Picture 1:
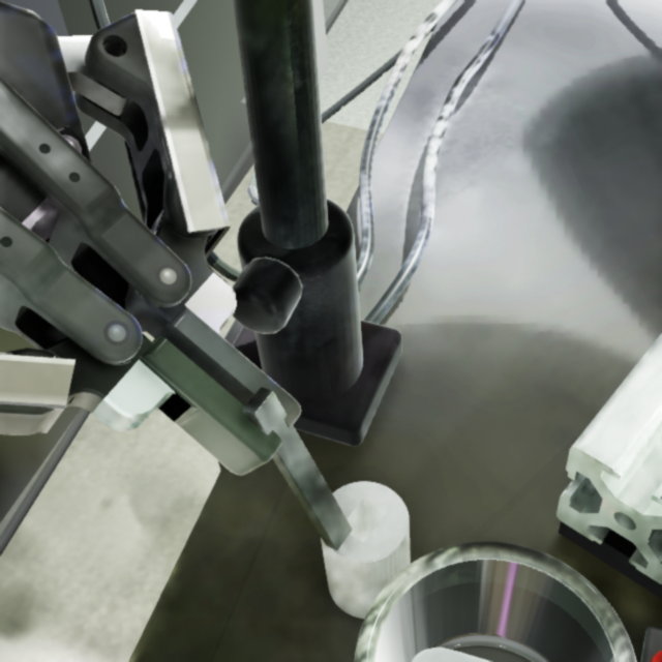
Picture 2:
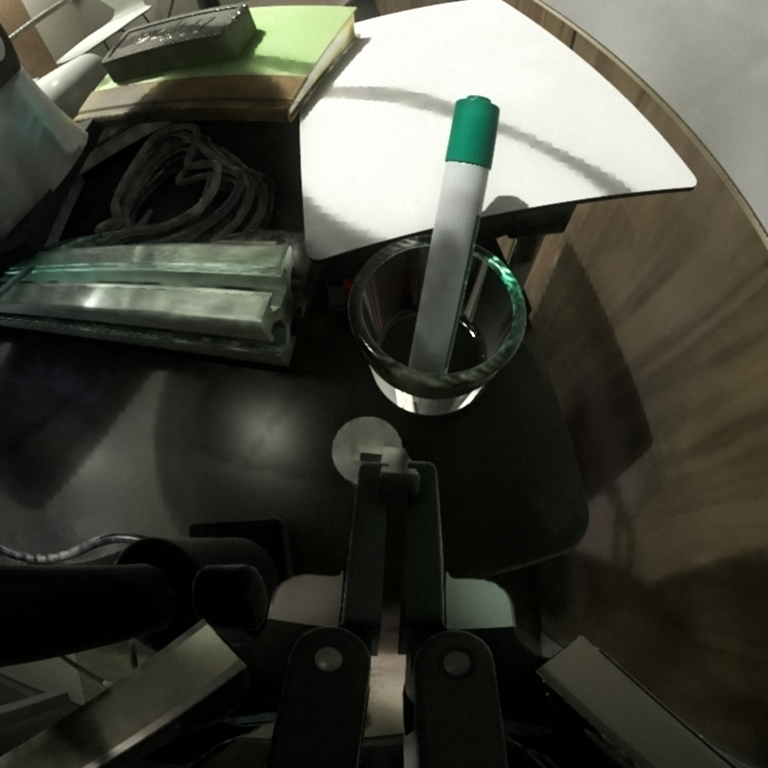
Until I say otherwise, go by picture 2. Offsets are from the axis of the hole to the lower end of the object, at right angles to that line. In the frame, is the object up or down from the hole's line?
It's down from the line in the frame.
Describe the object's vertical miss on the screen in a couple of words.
Too far down
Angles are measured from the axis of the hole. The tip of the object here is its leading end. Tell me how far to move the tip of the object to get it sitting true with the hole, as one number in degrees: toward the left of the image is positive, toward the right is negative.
-2.3°
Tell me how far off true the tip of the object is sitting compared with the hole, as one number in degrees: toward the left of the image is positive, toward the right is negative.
2.3°
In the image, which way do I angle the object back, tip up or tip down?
Tip down
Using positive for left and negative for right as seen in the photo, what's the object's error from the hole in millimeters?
-9.3 mm
